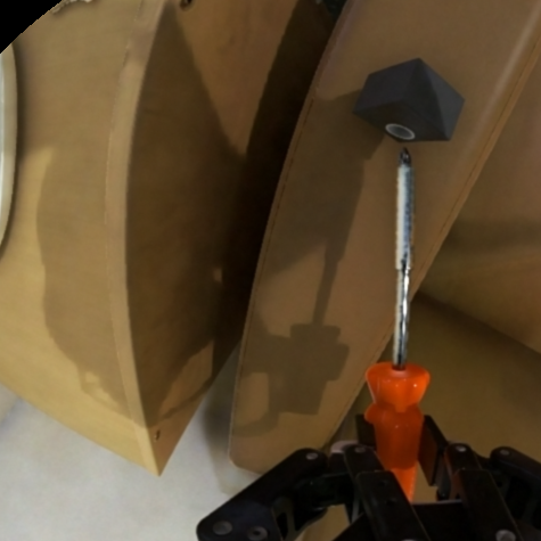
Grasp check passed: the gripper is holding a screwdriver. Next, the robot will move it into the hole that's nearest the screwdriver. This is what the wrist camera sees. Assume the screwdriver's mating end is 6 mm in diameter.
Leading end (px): x=404, y=147
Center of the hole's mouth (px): x=400, y=131
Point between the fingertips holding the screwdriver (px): x=391, y=429
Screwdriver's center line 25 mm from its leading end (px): x=405, y=197
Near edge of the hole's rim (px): x=401, y=127
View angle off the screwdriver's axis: 68°
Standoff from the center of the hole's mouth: 4.1 mm
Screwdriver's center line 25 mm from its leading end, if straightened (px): x=386, y=194
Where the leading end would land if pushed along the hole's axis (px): x=407, y=140
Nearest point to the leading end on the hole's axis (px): x=397, y=139
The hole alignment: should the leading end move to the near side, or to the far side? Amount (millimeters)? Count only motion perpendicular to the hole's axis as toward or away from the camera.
6.4 mm to the near side
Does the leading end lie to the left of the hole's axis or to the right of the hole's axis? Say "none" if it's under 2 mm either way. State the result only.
Right
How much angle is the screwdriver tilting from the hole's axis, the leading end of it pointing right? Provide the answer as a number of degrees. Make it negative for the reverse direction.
-19
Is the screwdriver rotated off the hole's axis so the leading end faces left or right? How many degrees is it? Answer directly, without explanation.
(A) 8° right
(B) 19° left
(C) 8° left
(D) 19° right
B
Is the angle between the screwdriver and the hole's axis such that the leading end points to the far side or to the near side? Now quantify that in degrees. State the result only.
2° to the far side
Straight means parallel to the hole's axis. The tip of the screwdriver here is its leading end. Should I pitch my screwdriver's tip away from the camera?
No.
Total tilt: 19°
